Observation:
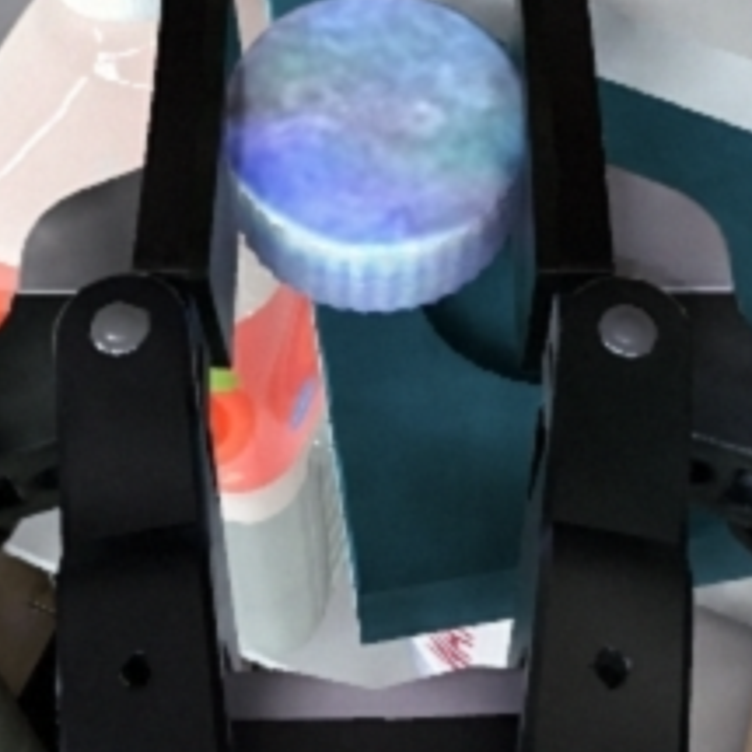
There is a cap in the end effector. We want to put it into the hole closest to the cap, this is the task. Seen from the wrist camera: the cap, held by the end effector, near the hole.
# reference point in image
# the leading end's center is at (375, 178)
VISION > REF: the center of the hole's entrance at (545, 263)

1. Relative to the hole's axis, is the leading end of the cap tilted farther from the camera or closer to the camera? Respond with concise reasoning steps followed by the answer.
Leading end at (375, 178)
10 mm back along its center line: (375, 133)
If it were straight, that would be at (373, 123)
The difference has a component of 8.7 px closer to the camera
At about 7.45 px/mm, that's 8.7 / 7.45 = 1.2 mm
Its back end leans asin(1.2 / 10) = 7° that way, so its leading end points farther from the camera
Answer: farther
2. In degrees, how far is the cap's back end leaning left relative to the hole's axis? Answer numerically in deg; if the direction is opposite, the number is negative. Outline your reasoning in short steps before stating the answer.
Leading end at (375, 178)
10 mm back along its center line: (375, 133)
If it were straight, that would be at (373, 123)
The difference has a component of 3.2 px right
At about 9.4 px/mm, that's 3.2 / 9.4 = 0.3 mm
Its back end leans asin(0.3 / 10) = 2° that way, so its leading end points left
Answer: -2
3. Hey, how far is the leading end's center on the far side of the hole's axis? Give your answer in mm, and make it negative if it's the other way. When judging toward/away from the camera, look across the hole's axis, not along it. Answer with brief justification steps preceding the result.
Leading end at (375, 178), hole at (545, 263)
Gap along the axis ≈ 23.9 mm
Pushed straight in, it lands at (380, 289)
Its miss has a component of 35.3 px closer to the camera
Scale that way ≈ 6.7 px/mm
Offset = 35.3 / 6.7 = 5.3 mm
Answer: -5.3
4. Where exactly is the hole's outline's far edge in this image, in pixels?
(546, 156)
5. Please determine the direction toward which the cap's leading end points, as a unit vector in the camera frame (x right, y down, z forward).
[-0.01, 0.50, 0.87]
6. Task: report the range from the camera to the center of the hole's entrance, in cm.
17.4 cm
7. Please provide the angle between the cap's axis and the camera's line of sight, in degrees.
29°
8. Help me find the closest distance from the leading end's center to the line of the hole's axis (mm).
21.4 mm
